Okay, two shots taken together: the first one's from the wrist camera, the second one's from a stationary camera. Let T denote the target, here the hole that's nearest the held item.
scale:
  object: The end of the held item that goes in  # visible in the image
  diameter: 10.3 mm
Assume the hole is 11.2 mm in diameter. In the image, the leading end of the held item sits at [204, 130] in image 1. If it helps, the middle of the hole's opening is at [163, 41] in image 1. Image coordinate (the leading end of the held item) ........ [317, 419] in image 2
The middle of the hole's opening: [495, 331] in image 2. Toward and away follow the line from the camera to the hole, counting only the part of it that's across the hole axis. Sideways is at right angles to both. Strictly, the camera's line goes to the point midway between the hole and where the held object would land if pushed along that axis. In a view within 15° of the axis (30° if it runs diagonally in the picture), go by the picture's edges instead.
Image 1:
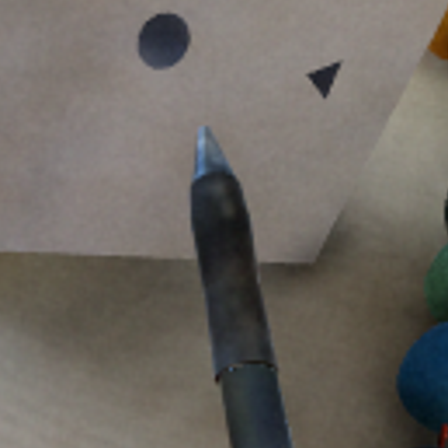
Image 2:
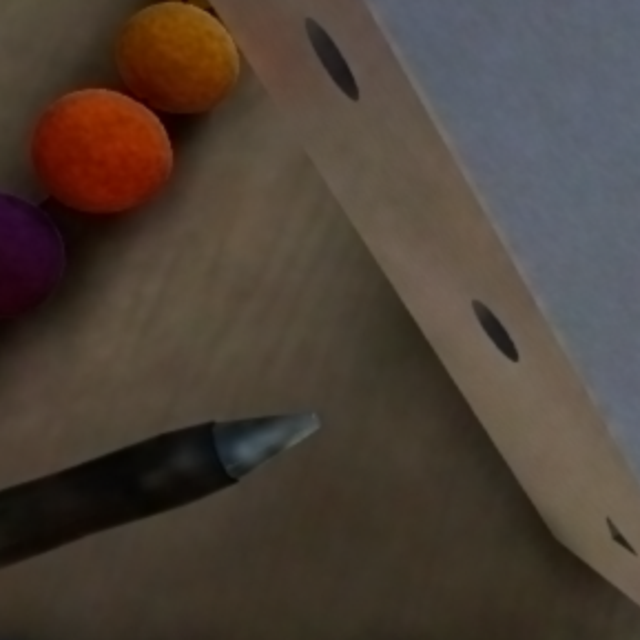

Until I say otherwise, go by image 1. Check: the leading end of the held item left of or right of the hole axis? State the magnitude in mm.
Left, 4.0 mm
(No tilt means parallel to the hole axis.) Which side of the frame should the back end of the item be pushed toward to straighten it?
Right
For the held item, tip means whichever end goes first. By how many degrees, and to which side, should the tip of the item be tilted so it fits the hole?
21° to the left
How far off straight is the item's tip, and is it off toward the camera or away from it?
2°, toward the camera
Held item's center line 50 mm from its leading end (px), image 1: [250, 377]
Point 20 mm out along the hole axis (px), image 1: [208, 98]
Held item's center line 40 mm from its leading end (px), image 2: [32, 521]
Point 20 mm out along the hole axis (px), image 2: [382, 411]
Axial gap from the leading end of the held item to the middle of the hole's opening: 27.6 mm
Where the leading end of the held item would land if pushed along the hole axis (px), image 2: [476, 307]
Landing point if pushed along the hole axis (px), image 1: [143, 48]
